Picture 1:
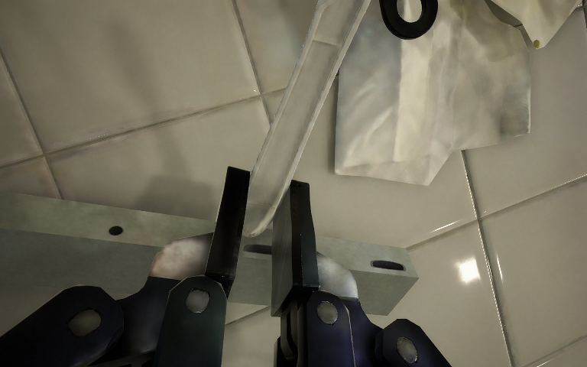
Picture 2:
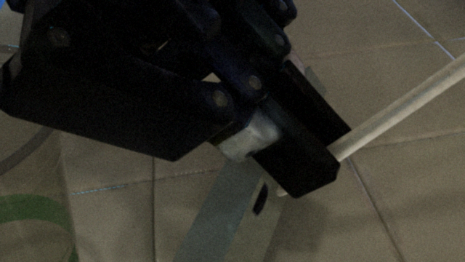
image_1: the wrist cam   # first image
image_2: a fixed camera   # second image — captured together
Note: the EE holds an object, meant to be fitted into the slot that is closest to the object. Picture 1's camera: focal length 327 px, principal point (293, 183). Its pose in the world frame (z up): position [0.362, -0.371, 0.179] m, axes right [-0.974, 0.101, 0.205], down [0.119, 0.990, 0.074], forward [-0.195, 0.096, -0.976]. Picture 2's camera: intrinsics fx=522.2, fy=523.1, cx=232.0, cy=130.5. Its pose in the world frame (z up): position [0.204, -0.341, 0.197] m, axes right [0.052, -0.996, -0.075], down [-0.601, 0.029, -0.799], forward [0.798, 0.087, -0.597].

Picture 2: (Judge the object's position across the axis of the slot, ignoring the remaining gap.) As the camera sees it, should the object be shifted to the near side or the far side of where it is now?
the near side
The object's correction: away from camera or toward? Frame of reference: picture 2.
Toward the camera.
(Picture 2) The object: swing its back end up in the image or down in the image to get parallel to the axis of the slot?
Down
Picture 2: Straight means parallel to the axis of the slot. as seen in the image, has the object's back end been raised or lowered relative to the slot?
it's been raised.
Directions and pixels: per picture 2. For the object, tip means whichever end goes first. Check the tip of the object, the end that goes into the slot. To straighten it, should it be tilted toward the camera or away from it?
Toward the camera
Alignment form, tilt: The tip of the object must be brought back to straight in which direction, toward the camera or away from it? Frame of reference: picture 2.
The tip must be brought back 8° toward the camera.
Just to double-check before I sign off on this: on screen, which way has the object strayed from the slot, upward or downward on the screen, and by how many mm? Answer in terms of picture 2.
Upward, 0.9 mm
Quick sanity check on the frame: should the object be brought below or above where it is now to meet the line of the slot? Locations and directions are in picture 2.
Below
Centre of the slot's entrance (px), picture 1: (265, 249)
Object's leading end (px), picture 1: (248, 235)
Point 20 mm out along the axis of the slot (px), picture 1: (278, 213)
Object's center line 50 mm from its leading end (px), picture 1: (282, 150)
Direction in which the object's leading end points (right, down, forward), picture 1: [-0.29, 0.59, 0.76]
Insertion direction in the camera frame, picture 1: [-0.28, 0.76, 0.58]
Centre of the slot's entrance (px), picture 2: (261, 200)
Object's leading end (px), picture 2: (277, 192)
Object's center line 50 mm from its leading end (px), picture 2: (368, 129)
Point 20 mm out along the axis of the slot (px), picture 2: (302, 186)
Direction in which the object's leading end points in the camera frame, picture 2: [-0.55, 0.50, 0.67]
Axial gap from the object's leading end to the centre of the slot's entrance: 2.7 mm
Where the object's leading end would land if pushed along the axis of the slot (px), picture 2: (272, 194)
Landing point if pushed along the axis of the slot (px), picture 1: (247, 239)
